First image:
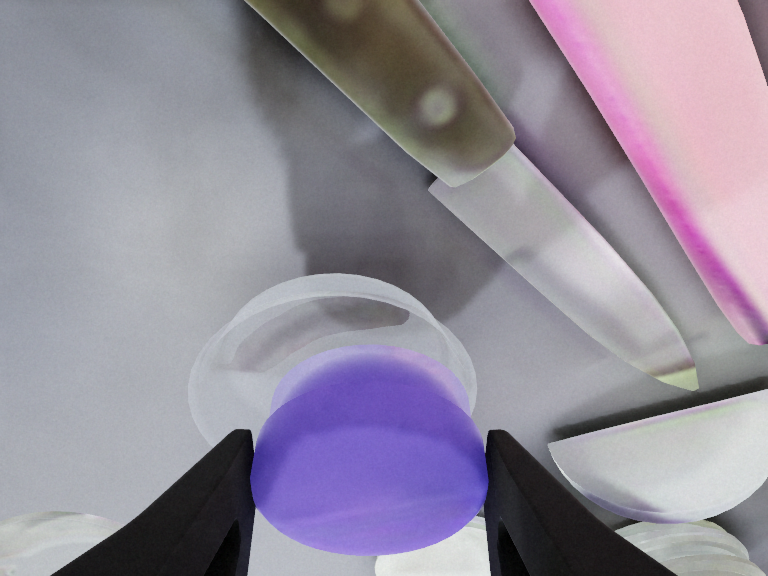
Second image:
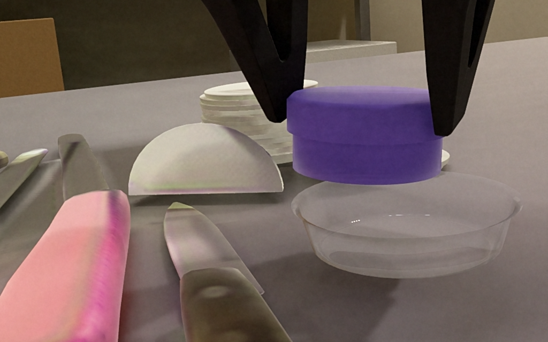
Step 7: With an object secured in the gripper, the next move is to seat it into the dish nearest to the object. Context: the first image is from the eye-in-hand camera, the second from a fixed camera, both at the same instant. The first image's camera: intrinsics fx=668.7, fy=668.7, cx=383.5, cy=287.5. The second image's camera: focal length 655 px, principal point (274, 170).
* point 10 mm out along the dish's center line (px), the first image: (334, 439)
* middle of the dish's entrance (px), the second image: (403, 199)
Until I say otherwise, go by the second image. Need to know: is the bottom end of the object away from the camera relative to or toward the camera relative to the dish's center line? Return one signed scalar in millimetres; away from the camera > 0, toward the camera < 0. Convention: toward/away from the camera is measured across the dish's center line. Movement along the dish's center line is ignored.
-5
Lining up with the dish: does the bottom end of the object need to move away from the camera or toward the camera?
away
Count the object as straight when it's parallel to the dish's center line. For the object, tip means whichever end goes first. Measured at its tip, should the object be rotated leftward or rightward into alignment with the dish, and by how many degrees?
Rightward, 4°
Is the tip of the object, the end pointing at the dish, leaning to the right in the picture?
No
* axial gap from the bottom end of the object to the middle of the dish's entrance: 11 mm
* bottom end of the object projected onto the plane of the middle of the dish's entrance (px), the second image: (367, 206)
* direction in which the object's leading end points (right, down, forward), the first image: [0.00, -0.65, 0.76]
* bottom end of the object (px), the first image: (370, 413)
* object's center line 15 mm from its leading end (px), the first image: (369, 481)
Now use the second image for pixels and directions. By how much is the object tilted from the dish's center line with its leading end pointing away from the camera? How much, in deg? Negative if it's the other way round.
-1
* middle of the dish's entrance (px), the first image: (334, 401)
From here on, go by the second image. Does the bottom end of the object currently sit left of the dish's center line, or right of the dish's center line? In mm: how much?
left, 9 mm
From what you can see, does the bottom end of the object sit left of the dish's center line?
yes
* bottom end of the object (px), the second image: (365, 166)
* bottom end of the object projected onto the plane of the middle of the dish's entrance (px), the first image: (368, 372)
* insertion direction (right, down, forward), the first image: [-0.06, -0.62, 0.79]
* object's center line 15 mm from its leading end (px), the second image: (367, 108)
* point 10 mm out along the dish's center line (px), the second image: (402, 163)
